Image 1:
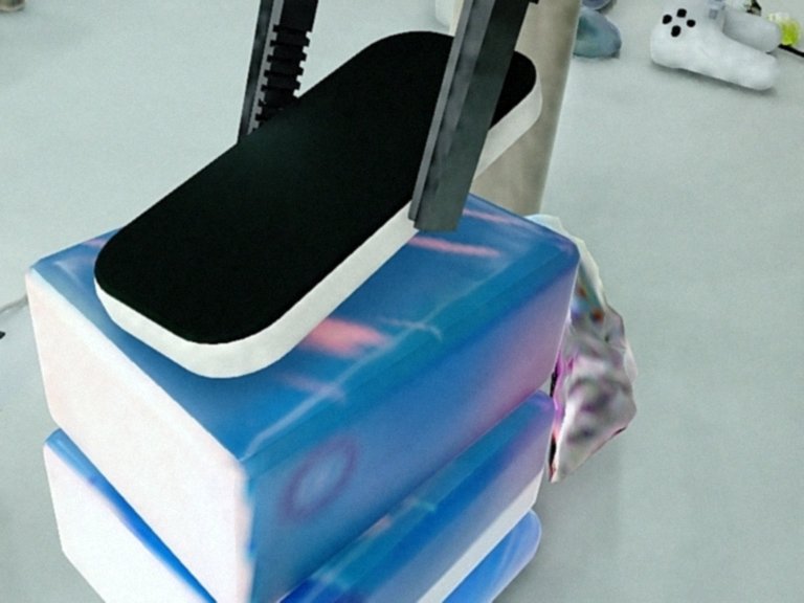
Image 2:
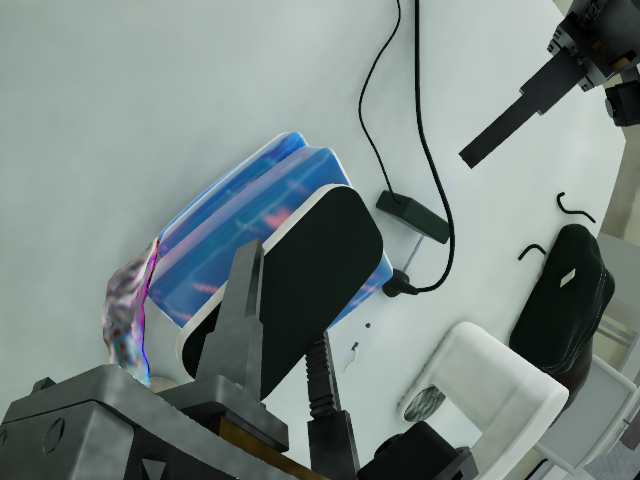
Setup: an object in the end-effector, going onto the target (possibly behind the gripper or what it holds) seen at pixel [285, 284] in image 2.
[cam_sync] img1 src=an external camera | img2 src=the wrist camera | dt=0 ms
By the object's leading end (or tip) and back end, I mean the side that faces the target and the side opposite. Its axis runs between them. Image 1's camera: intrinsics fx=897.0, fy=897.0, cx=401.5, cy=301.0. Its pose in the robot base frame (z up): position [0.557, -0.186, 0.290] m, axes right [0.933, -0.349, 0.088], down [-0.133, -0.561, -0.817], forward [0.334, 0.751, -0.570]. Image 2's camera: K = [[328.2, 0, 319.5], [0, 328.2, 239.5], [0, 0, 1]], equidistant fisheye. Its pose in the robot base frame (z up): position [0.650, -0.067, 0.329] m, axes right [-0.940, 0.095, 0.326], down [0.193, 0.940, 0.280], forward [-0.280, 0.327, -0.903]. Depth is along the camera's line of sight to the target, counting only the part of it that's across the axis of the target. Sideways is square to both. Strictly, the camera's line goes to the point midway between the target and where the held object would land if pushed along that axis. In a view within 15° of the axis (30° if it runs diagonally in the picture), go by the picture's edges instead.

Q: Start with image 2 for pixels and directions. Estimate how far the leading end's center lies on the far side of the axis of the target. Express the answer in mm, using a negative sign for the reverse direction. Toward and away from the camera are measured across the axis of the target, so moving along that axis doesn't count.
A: -7.1
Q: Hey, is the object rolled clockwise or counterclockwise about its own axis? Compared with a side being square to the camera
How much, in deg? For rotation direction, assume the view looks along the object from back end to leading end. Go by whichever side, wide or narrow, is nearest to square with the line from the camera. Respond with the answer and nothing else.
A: 15.6° clockwise
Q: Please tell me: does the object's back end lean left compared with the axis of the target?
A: no
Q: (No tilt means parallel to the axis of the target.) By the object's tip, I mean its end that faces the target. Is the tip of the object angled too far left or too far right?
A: Too far left
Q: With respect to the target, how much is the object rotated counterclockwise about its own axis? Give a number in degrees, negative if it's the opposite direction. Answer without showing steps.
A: 0.4
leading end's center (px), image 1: [339, 198]
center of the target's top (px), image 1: [312, 253]
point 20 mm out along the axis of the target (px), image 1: [315, 190]
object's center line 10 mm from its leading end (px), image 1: [330, 167]
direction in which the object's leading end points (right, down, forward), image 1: [0.18, 0.71, 0.68]
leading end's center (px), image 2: [284, 291]
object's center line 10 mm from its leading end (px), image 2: [294, 297]
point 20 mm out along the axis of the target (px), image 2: [294, 298]
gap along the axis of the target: 20.2 mm
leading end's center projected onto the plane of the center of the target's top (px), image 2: [276, 276]
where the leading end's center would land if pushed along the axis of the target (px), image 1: [335, 262]
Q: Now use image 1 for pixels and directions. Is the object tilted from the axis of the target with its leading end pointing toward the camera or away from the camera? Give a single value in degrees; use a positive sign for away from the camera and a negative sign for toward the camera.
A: 8.6
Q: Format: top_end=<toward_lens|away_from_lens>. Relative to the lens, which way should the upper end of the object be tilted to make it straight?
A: top_end=away_from_lens
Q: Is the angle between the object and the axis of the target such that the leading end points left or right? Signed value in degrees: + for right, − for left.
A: 15.9
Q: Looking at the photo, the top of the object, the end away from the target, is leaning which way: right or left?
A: left
